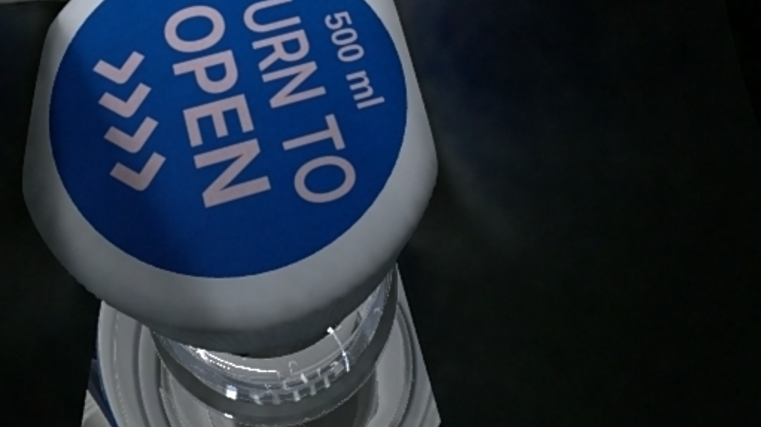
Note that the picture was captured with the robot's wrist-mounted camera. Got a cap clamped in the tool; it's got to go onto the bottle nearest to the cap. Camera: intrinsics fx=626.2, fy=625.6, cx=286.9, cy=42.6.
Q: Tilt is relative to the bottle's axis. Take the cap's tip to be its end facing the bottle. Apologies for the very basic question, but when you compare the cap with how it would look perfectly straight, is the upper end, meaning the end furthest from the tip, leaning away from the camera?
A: No
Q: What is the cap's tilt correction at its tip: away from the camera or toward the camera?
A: The tip needs 2.7° toward the camera.
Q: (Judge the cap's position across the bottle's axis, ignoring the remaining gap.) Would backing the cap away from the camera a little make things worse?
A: Yes
